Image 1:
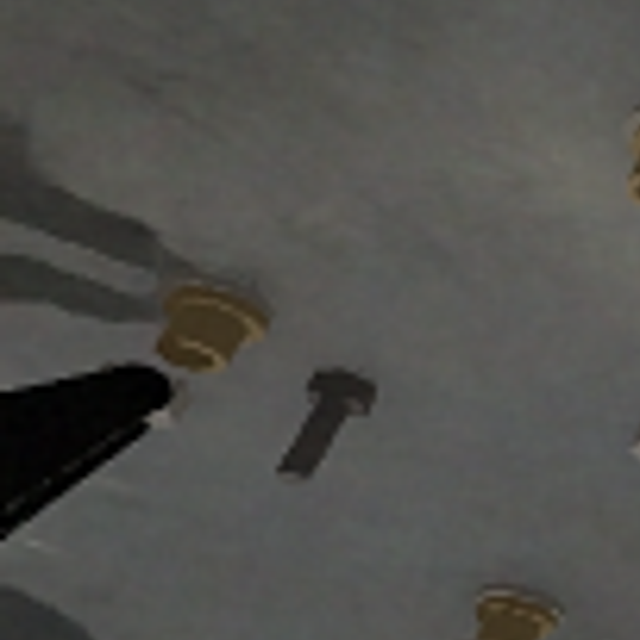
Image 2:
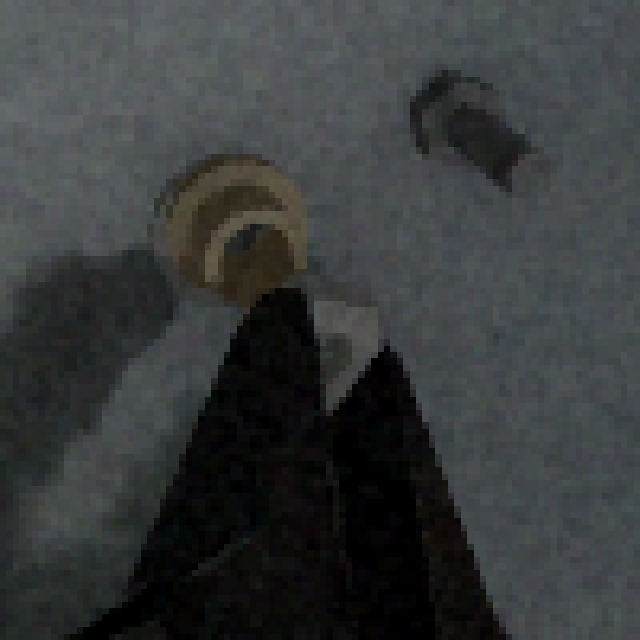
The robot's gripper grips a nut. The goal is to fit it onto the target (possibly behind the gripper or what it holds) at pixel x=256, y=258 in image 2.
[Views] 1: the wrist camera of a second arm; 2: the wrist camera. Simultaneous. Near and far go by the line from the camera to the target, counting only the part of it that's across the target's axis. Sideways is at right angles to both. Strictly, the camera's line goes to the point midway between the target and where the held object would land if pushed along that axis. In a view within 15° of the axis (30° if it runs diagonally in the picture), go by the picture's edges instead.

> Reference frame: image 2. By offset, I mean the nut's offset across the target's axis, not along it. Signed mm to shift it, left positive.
3.9 mm
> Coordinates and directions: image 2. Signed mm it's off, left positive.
-3.9 mm
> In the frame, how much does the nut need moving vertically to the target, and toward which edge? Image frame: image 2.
6.7 mm, toward the top edge
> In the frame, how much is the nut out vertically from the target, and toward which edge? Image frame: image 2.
6.7 mm, toward the bottom edge
